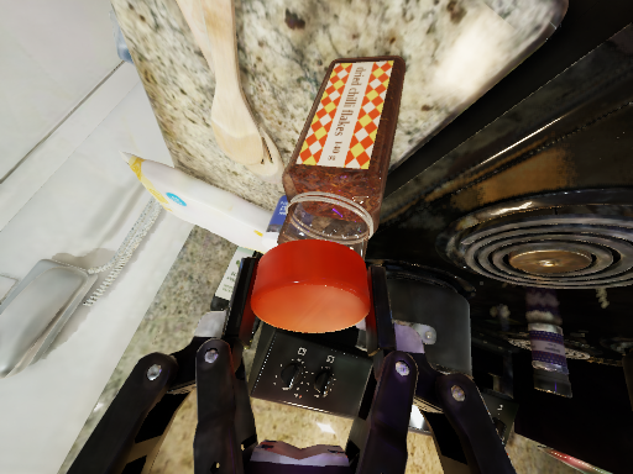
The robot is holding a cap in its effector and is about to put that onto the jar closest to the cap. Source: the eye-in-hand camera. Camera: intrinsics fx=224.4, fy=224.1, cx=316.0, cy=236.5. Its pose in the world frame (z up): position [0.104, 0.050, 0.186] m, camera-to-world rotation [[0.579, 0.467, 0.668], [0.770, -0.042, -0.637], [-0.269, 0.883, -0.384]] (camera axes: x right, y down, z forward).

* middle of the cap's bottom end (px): (312, 272)
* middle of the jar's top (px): (318, 255)
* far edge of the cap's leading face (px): (308, 297)
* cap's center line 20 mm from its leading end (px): (310, 308)
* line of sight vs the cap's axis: 57°
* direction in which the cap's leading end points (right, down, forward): [0.03, -0.74, 0.68]
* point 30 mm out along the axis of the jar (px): (303, 308)
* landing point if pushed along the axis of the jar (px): (318, 252)
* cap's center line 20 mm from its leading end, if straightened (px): (300, 310)
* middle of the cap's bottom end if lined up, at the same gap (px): (313, 275)
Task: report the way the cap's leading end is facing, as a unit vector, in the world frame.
[0.12, -0.38, -0.92]
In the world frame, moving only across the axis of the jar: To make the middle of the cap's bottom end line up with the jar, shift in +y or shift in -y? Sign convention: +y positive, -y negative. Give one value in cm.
-0.2
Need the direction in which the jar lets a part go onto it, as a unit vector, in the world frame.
[0.00, 0.00, -1.00]
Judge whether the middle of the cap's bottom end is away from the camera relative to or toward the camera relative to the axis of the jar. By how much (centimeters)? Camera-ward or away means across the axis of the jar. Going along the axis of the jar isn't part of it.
Unclear from this view: somewhere between 1.2 cm toward and 0.2 cm toward. A closer look or another angle would help.
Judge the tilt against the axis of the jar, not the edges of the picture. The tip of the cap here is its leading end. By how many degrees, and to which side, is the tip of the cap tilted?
12° to the left
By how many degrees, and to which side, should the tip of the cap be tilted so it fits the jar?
12° to the right
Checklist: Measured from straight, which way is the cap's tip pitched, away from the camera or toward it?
The tip is pitched 21° away from the camera.
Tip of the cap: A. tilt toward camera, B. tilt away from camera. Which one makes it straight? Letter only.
A
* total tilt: 23°
